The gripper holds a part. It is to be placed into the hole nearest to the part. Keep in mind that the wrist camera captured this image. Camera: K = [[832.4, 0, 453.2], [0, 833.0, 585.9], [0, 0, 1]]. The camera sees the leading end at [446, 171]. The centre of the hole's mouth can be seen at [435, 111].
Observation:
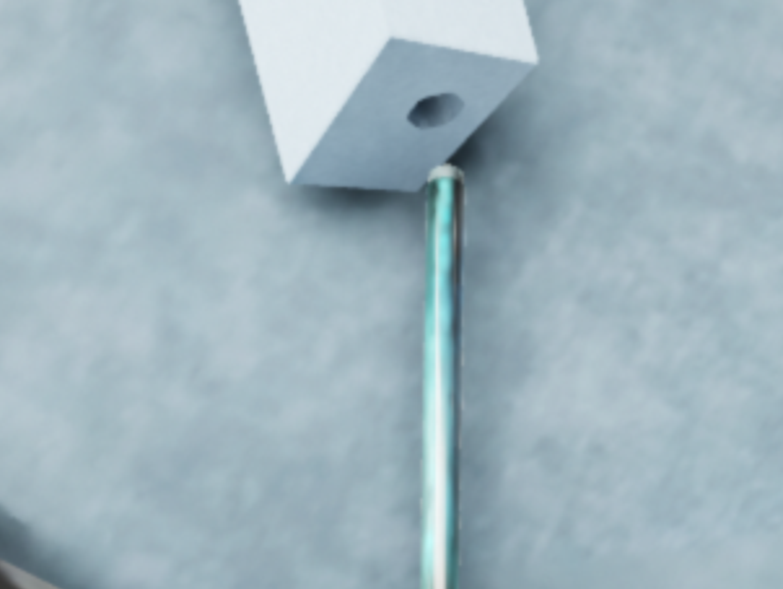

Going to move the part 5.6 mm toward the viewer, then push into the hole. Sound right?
No. Tilt the part's back end 15.3° to the right and 2.5° away from the viewer, pivoting on its leading end. Then make that move, and push it straight in.
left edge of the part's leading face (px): [429, 172]
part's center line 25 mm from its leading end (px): [444, 301]
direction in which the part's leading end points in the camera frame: [0.02, -1.00, 0.01]
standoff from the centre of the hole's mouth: 8.5 mm
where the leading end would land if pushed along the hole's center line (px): [435, 128]
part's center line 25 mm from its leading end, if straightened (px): [479, 297]
